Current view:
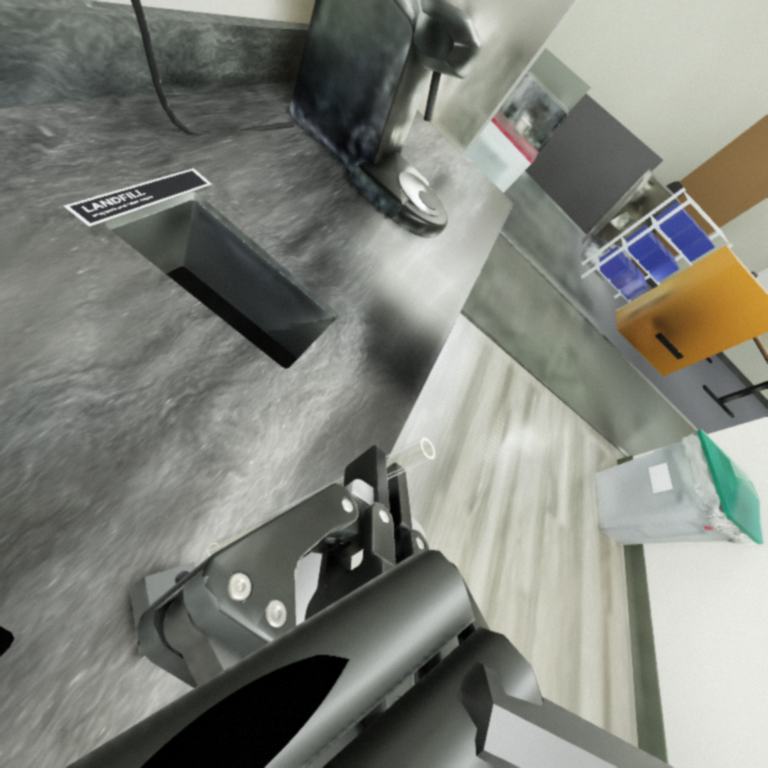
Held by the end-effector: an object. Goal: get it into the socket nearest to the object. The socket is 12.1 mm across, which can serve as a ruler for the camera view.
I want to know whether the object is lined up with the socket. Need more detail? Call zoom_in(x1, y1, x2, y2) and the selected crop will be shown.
zoom_in(150, 490, 260, 600)
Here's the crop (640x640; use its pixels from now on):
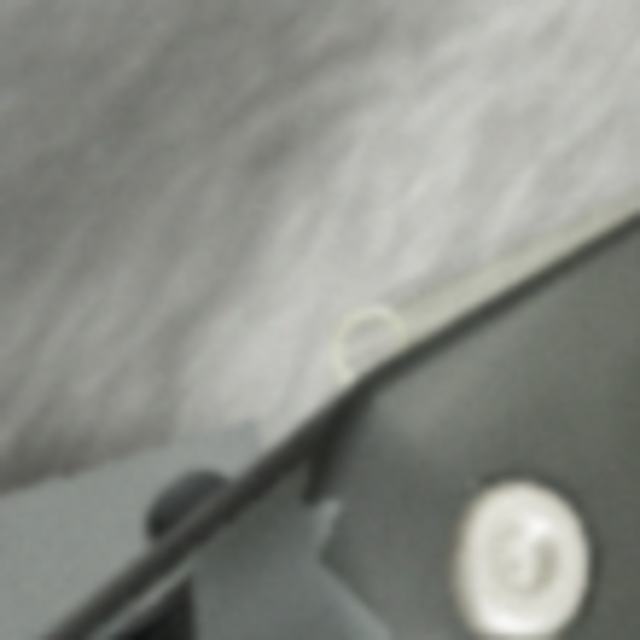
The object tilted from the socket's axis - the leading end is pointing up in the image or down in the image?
up
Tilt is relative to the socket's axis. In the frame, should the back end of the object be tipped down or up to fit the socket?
up
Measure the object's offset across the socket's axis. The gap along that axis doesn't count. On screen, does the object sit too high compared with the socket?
Yes
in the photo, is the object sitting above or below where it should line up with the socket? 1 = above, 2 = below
1
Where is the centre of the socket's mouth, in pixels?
[196, 519]
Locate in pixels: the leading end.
[369, 348]
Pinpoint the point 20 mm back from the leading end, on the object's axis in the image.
[443, 313]
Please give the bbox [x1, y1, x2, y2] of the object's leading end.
[327, 305, 409, 392]
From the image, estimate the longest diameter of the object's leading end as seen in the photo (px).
90
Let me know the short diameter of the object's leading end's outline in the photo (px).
78
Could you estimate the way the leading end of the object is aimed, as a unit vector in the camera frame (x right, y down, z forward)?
[-0.71, 0.46, 0.53]
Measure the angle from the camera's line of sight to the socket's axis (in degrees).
26
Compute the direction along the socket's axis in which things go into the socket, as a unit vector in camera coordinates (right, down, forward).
[-0.67, 0.60, 0.43]
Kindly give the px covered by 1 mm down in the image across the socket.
8.6
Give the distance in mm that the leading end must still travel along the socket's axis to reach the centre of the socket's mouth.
35 mm
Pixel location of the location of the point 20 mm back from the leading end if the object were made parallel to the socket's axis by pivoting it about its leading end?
[444, 284]
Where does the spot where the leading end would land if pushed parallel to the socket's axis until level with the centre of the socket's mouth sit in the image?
[247, 452]
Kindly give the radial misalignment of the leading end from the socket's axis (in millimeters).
10
